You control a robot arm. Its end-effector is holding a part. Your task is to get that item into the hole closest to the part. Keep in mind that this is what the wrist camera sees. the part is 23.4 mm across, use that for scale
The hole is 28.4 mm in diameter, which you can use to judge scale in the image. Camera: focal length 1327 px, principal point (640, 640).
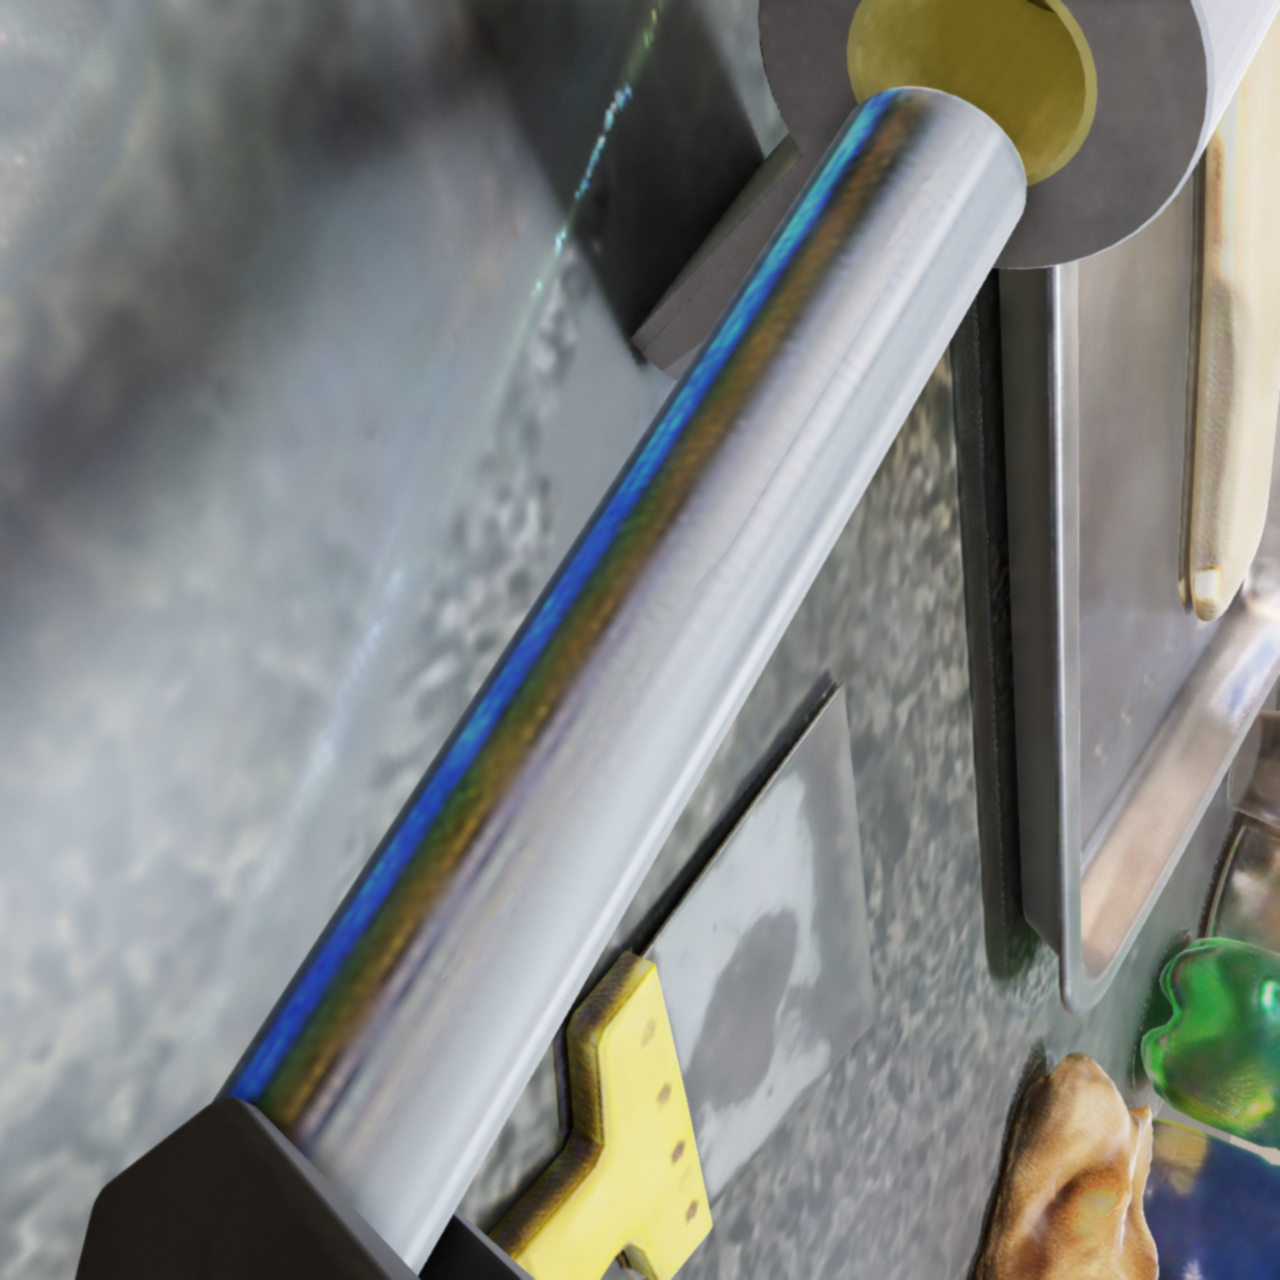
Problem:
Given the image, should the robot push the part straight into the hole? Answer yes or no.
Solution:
No. Tilt the part's back end 6° to the near side, pivoting on its leading end. Shift the part 3 mm left and 4 mm to the near side. Then guide it straight in.
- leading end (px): (934, 166)
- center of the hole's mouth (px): (966, 80)
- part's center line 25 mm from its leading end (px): (839, 323)
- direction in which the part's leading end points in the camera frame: [0.50, -0.81, 0.31]
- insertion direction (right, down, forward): [0.50, -0.76, 0.41]
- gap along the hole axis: 10 mm
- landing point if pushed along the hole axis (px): (969, 114)
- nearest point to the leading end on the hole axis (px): (931, 132)
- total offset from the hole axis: 5 mm
